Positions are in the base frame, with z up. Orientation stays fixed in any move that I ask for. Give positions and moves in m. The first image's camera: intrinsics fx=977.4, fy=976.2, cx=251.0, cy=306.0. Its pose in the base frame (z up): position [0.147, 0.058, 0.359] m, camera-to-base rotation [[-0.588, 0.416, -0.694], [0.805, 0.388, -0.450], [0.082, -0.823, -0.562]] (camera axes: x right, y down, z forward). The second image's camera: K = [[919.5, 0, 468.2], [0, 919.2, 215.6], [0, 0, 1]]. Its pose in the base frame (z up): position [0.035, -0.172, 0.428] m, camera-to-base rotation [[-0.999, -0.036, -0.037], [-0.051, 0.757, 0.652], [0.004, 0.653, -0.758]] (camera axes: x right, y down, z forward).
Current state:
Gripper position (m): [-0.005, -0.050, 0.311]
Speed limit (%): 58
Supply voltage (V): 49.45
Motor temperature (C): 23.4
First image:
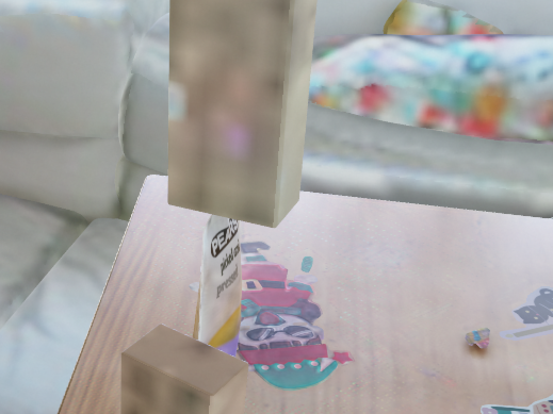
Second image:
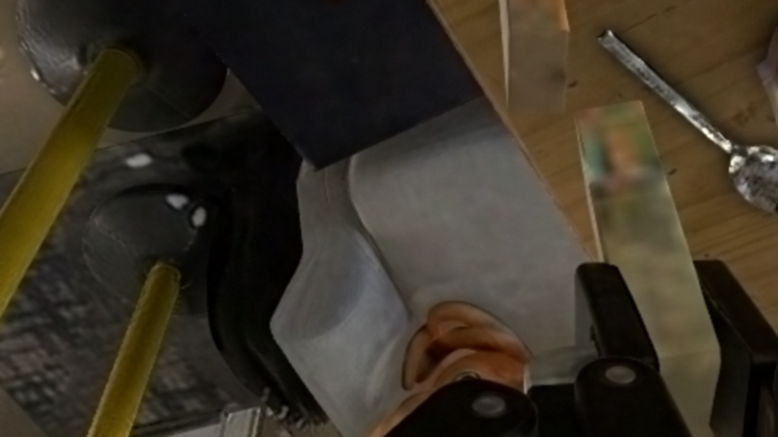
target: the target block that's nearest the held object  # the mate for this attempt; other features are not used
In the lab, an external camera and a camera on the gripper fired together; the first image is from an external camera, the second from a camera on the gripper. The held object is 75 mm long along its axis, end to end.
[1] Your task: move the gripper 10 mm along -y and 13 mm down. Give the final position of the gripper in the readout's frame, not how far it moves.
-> [-0.005, -0.060, 0.298]
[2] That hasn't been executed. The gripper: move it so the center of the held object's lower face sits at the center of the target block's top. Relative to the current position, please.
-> [0.015, 0.001, -0.033]
